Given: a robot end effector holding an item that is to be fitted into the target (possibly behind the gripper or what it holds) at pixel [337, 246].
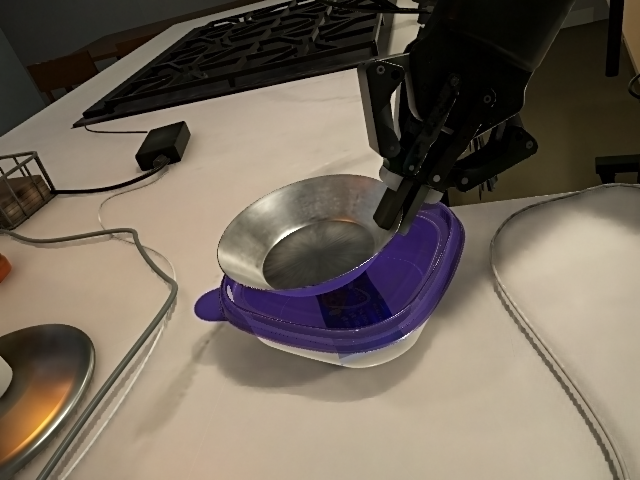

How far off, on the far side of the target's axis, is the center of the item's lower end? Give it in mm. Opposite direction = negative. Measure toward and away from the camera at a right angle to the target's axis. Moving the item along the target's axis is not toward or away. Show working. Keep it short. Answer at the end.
Leading end at (318, 255), target at (337, 246)
Gap along the axis ≈ 2.8 mm
Pushed straight in, it lands at (319, 258)
Its miss has a component of 5.7 px closer to the camera
Scale that way ≈ 0.77 px/mm
Offset = 5.7 / 0.77 = 7.4 mm
Answer: -7.4
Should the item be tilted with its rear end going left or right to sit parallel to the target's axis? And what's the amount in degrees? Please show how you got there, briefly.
Leading end at (318, 255)
20 mm back along its center line: (310, 234)
If it were straight, that would be at (310, 233)
The difference has a component of 0.3 px left
At about 1.4 px/mm, that's 0.3 / 1.4 = 0.2 mm
Its rear end leans asin(0.2 / 20) = 1° that way, so its leading end points right
Answer: 1° right
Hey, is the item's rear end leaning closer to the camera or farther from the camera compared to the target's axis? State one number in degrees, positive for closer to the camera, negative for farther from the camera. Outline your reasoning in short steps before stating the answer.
Leading end at (318, 255)
20 mm back along its center line: (310, 234)
If it were straight, that would be at (310, 233)
The difference has a component of 0.3 px closer to the camera
At about 0.75 px/mm, that's 0.3 / 0.75 = 0.4 mm
Its rear end leans asin(0.4 / 20) = 1° that way, so its leading end points farther from the camera
Answer: 1
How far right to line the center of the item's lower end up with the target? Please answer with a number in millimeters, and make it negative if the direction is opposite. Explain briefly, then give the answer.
Leading end at (318, 255), target at (337, 246)
Gap along the axis ≈ 2.8 mm
Pushed straight in, it lands at (319, 258)
Its miss has a component of 21.6 px left
Scale that way ≈ 1.35 px/mm
Offset = 21.6 / 1.35 = 16.0 mm
Answer: 16.0
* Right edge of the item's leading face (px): (375, 237)
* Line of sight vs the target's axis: 56°
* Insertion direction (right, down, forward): [0.25, 0.80, 0.55]
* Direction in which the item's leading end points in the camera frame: [0.26, 0.78, 0.56]
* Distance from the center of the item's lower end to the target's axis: 17.7 mm
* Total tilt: 1°
